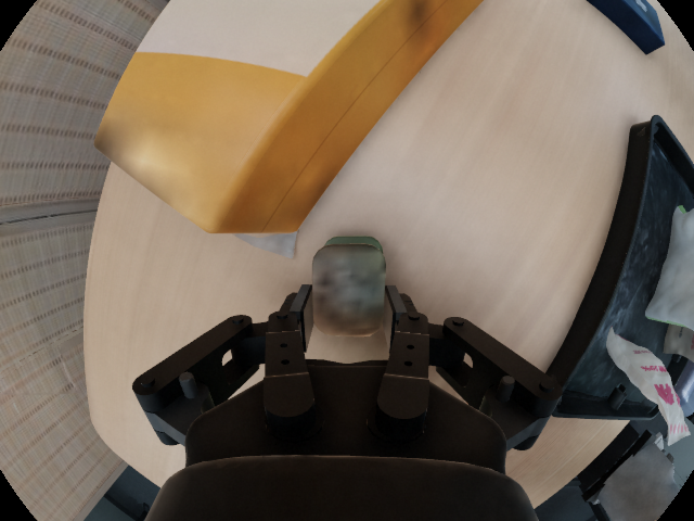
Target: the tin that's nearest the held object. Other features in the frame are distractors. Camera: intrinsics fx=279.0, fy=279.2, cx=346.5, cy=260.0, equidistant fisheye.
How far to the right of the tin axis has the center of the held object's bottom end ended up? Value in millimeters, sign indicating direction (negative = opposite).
-0.2
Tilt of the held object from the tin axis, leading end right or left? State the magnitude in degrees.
4° left
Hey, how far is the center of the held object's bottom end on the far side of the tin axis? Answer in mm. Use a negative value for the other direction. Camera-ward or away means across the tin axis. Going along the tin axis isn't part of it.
0.1
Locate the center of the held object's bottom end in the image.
[348, 291]
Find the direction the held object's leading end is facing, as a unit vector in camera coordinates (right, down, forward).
[0.02, -0.23, 0.97]
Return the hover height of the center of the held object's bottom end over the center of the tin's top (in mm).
27.6
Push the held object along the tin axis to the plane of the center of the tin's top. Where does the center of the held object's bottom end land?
[351, 277]
